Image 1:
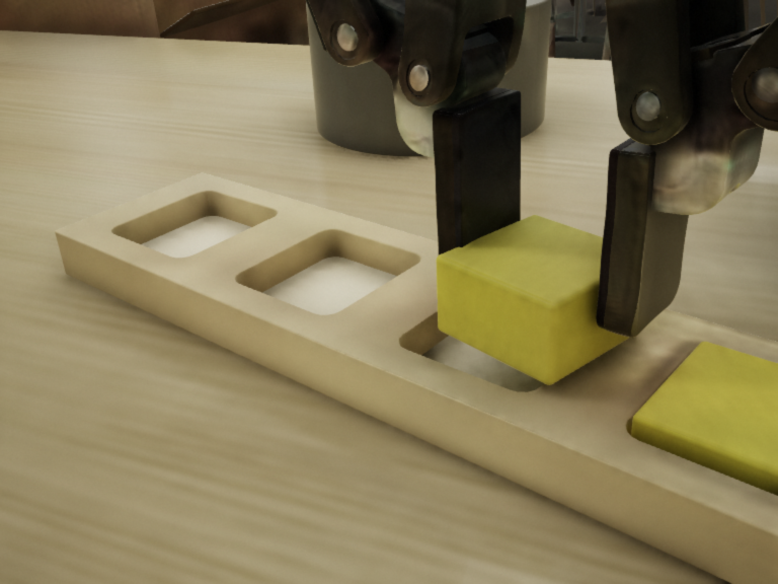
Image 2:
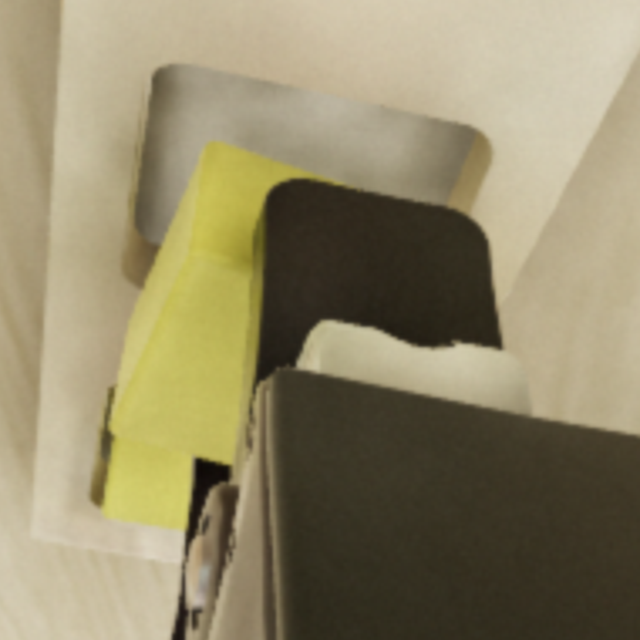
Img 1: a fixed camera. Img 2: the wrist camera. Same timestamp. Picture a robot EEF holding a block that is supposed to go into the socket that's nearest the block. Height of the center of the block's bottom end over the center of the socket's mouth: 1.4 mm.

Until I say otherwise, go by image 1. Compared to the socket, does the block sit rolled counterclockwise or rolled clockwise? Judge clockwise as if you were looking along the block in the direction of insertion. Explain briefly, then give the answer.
Across its leading end, its midline runs from (486, 306) to (600, 358)
Matched to the socket, that would run from (478, 310) to (607, 352)
So it's rolled about 10° clockwise
Answer: clockwise

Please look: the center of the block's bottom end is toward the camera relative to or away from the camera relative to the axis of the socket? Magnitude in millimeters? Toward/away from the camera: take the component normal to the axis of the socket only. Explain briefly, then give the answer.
Image 1: leading end at (539, 330), socket at (506, 328)
Image 2: leading end at (291, 274), socket at (294, 217)
Let g be the gap along the axis, d the offset away from image 1's camera, and s the offset to the right in image 1
s ≈ 7.0 mm
In image 1 it looks -0.2 mm out along the axis: 0.85 g + 0.52 d - 0.01 s = -0.2
In image 2 it looks 0.3 mm across the axis (right is positive): 0.92 d + 0.39 s = 0.3
Solving: g = 1.5 mm, d = -2.6 mm
Answer: toward, 2.6 mm
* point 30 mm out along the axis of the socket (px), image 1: (507, 197)
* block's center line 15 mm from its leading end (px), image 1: (542, 265)
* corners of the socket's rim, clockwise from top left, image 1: (390, 342), (488, 275), (618, 315), (529, 397)
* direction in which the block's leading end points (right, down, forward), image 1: [0.05, 0.89, 0.46]
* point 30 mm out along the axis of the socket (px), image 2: (274, 438)
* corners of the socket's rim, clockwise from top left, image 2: (147, 55), (506, 133), (408, 344), (116, 288)
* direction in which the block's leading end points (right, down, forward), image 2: [0.05, -0.74, 0.68]
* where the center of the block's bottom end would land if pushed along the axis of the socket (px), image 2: (292, 265)
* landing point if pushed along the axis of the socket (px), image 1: (539, 336)
